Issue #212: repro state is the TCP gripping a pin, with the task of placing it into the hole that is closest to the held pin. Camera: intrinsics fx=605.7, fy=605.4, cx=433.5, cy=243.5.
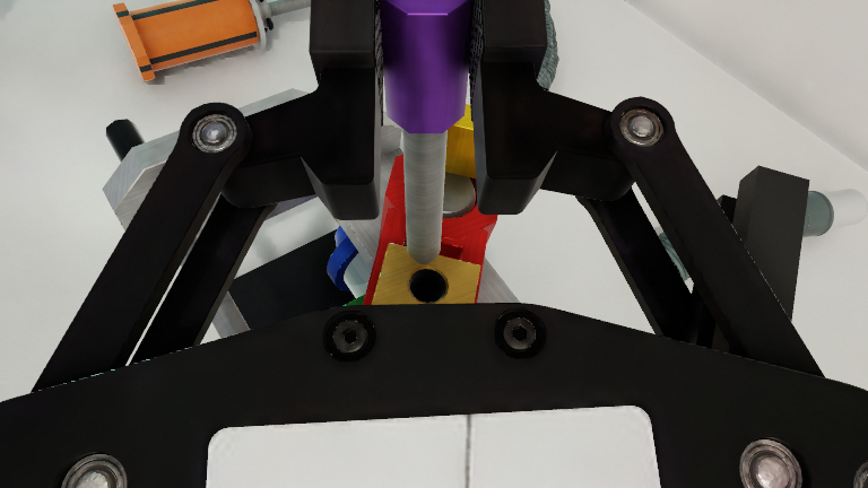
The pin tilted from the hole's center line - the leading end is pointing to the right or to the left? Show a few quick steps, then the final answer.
Leading end at (423, 255)
50 mm back along its center line: (425, 114)
If it were straight, that would be at (461, 117)
The difference has a component of 35.8 px to the left
At about 5.8 px/mm, that's 35.8 / 5.8 = 6.2 mm
Its top leans asin(6.2 / 50) = 7° that way, so its leading end points to the right
Final answer: Right
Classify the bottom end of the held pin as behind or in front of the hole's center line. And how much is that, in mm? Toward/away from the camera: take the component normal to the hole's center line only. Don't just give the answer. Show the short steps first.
Leading end at (423, 255), hole at (427, 285)
Gap along the axis ≈ 3.8 mm
Pushed straight in, it lands at (421, 262)
Its miss has a component of 19.5 px away from the viewer
Scale that way ≈ 3.59 px/mm
Offset = 19.5 / 3.59 = 5.4 mm
Final answer: 5.4 mm behind
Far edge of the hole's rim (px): (432, 269)
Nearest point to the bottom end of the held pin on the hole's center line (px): (430, 278)
